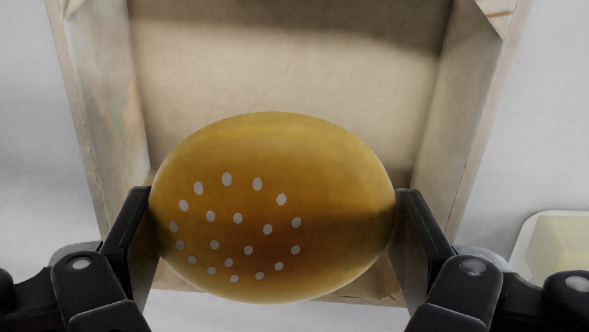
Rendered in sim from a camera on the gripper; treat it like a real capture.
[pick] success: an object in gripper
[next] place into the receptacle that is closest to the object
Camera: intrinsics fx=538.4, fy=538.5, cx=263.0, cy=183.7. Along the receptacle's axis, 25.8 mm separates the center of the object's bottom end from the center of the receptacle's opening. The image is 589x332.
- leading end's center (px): (270, 206)
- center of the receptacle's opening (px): (273, 169)
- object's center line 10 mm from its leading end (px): (271, 232)
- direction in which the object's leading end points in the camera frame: [0.00, -0.66, 0.75]
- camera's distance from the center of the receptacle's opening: 18.0 cm
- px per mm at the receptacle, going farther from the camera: 2.4
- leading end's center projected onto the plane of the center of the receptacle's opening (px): (276, 154)
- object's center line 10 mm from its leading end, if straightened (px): (268, 230)
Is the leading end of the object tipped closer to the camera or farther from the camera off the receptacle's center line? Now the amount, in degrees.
2 degrees closer
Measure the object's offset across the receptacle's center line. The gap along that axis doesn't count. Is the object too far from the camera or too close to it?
Too close to the camera, by 6 mm.
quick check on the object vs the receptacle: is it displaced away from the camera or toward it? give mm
toward the camera, 6 mm
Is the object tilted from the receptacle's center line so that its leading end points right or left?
left
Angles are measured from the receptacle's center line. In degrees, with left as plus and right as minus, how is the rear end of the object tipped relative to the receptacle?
-5°
